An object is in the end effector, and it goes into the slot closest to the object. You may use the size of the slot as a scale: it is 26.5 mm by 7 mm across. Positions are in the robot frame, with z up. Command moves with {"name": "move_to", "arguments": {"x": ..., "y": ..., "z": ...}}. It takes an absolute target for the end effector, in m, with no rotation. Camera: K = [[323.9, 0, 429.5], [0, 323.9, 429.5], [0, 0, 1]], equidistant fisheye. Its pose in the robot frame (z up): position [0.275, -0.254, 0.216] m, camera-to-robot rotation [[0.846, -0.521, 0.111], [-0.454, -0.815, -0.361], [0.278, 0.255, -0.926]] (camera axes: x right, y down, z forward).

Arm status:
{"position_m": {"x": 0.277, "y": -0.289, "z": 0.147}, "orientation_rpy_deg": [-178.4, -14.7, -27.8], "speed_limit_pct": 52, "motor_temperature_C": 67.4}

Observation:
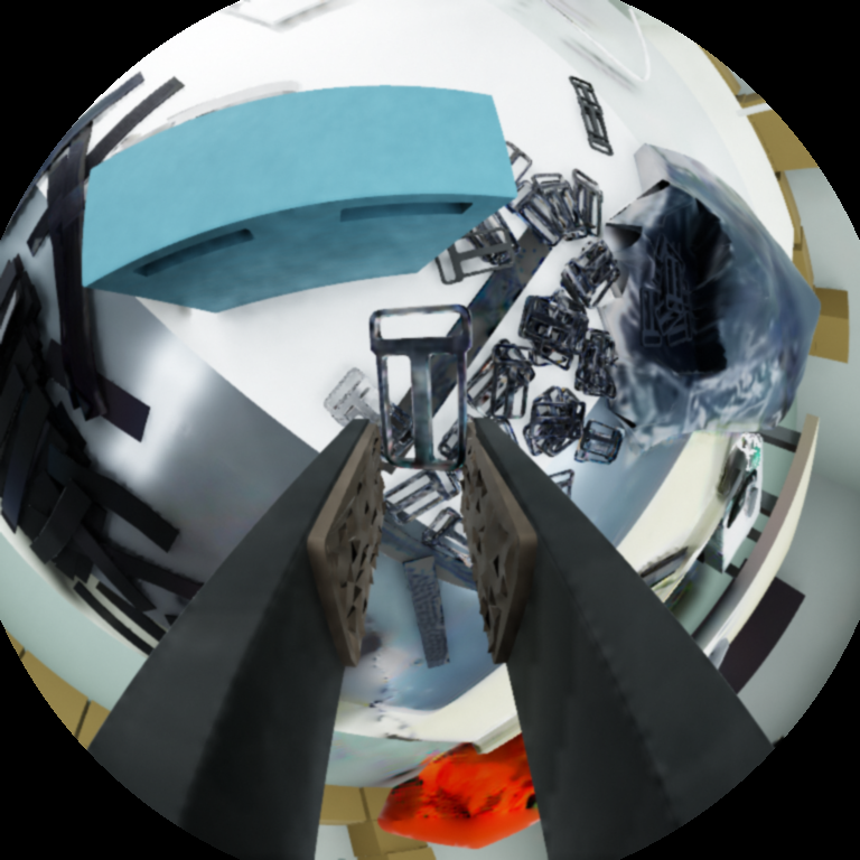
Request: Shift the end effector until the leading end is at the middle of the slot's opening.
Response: {"name": "move_to", "arguments": {"x": 0.284, "y": -0.270, "z": 0.150}}

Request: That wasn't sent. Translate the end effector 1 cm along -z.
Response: {"name": "move_to", "arguments": {"x": 0.277, "y": -0.289, "z": 0.137}}

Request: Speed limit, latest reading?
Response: 52%
